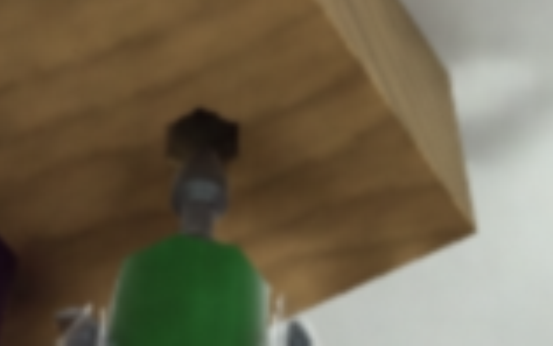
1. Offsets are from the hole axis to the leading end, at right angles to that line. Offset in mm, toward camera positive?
2.3 mm
